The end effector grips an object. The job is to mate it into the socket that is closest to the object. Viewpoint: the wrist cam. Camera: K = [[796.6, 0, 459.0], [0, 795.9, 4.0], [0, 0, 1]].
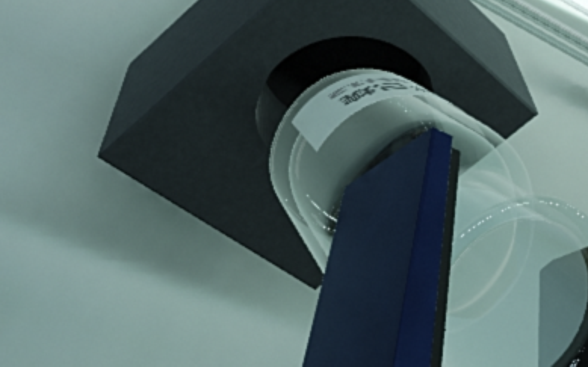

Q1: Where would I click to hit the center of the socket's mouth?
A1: x=348, y=113

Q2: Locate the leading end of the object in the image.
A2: x=356, y=151

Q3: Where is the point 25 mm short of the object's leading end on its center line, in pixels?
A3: x=387, y=182

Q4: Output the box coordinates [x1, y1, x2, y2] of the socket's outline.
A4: [255, 36, 435, 183]

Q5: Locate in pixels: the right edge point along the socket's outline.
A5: x=437, y=104

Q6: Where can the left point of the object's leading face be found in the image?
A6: x=268, y=168

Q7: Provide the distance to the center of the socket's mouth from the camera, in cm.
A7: 21.4 cm

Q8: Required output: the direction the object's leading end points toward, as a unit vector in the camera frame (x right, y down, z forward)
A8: [-0.40, -0.11, 0.91]

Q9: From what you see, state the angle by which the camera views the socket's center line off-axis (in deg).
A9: 36

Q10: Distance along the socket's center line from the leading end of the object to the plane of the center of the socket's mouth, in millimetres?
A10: 12.1 mm

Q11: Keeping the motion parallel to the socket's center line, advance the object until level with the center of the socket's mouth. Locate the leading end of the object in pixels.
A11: x=353, y=122

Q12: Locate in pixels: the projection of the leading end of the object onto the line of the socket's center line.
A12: x=350, y=142

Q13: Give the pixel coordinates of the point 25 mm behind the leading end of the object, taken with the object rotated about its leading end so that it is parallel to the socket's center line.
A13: x=362, y=221

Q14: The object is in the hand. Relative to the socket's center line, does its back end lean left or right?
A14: right

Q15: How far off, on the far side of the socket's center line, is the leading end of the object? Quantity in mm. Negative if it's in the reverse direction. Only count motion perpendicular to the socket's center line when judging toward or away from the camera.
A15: 3.1

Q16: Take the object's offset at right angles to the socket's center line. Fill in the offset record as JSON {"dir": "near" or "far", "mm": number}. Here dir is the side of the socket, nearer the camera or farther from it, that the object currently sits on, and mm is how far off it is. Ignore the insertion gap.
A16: {"dir": "far", "mm": 3.1}

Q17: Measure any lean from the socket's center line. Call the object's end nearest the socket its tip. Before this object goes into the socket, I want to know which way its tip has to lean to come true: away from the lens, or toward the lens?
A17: Toward the lens

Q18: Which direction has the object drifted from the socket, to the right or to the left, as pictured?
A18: It has drifted to the right.
